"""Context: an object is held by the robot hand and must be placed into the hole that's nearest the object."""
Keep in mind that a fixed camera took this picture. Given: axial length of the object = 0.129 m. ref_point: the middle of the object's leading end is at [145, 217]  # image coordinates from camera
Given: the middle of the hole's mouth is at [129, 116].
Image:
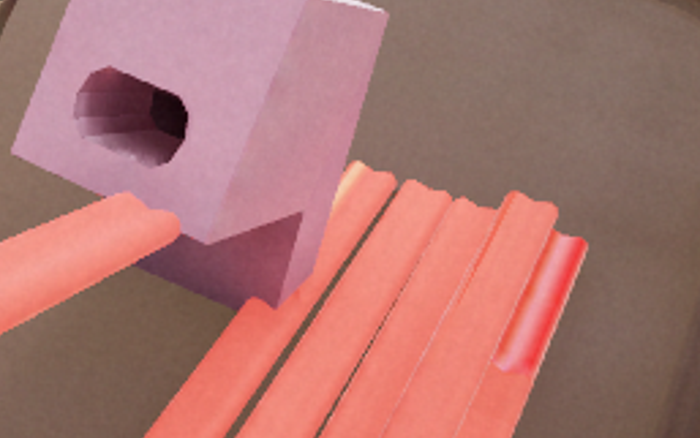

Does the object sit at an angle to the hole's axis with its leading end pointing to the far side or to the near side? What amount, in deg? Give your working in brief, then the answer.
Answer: Leading end at [145, 217]
20 mm back along its center line: [60, 257]
If it were straight, that would be at [68, 237]
The difference has a component of 11.1 px to the far side
At about 12.57 px/mm, that's 11.1 / 12.57 = 0.9 mm
Its back end leans asin(0.9 / 20) = 3° that way, so its leading end points to the near side
Answer: Near side, 3°

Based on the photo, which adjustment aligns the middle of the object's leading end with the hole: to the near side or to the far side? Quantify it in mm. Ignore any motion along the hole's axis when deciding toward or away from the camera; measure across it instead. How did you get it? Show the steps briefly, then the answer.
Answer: Leading end at [145, 217], hole at [129, 116]
Gap along the axis ≈ 5.0 mm
Pushed straight in, it lands at [161, 212]
Its miss has a component of 14.7 px to the near side
Scale that way ≈ 10.88 px/mm
Offset = 14.7 / 10.88 = 1.4 mm
Answer: Far side, 1.4 mm

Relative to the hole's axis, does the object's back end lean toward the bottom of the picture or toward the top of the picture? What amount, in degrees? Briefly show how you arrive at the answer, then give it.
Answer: Leading end at [145, 217]
20 mm back along its center line: [60, 257]
If it were straight, that would be at [68, 237]
The difference has a component of 18.7 px toward the bottom of the picture
At about 13.37 px/mm, that's 18.7 / 13.37 = 1.4 mm
Its back end leans asin(1.4 / 20) = 4° that way, so its leading end points toward the top of the picture
Answer: Down, 4°
